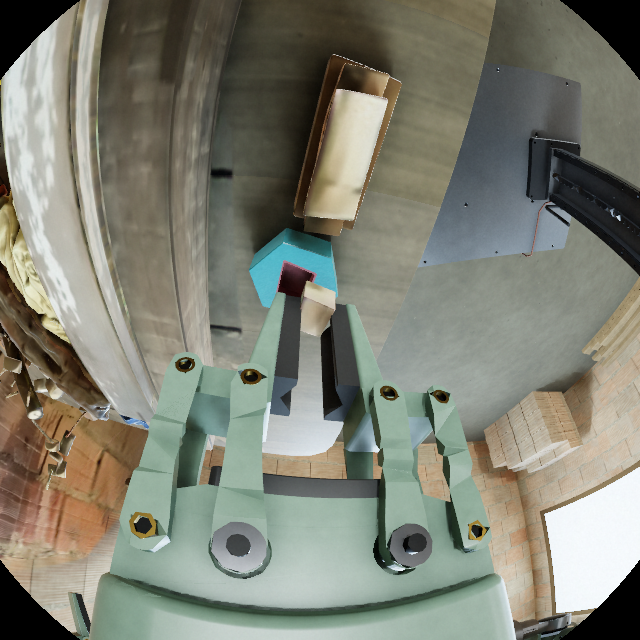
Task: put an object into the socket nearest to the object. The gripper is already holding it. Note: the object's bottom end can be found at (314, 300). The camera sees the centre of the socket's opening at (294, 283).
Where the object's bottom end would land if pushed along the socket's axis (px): (315, 280)
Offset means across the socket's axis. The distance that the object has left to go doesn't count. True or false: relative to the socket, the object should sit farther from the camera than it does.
True
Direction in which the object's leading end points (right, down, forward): [0.01, -0.71, 0.70]
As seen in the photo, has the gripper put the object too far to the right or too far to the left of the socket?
It has put it too far to the right.
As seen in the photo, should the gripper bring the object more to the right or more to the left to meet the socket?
It should bring it more to the left.
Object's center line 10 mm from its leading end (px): (313, 315)
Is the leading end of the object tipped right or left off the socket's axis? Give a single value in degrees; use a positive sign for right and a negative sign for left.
0
